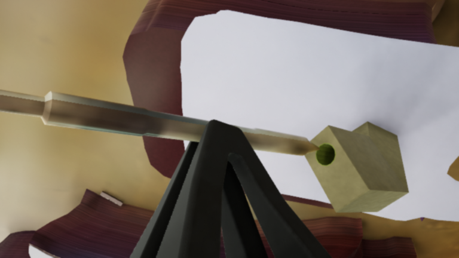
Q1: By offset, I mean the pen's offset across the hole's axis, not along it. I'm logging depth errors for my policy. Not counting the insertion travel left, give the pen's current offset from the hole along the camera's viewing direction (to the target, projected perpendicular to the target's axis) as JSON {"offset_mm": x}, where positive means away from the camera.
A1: {"offset_mm": 3.8}

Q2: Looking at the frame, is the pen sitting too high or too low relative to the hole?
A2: Too high

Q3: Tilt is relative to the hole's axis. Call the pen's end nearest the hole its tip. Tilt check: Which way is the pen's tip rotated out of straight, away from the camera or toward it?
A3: The tip is rotated 3.2° toward the camera.
